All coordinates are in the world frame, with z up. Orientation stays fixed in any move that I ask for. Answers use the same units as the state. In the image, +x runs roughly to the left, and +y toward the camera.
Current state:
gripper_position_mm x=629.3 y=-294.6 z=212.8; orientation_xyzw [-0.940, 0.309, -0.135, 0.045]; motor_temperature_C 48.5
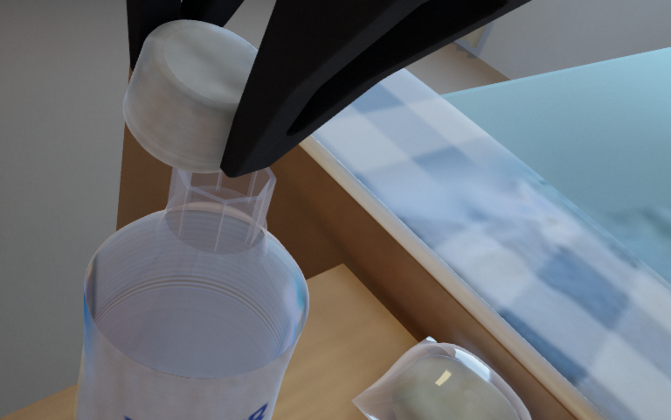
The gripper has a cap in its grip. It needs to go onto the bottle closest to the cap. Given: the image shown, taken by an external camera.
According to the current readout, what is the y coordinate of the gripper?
-294.6 mm

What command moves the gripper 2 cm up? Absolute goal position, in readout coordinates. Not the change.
x=629.3 y=-294.6 z=232.8
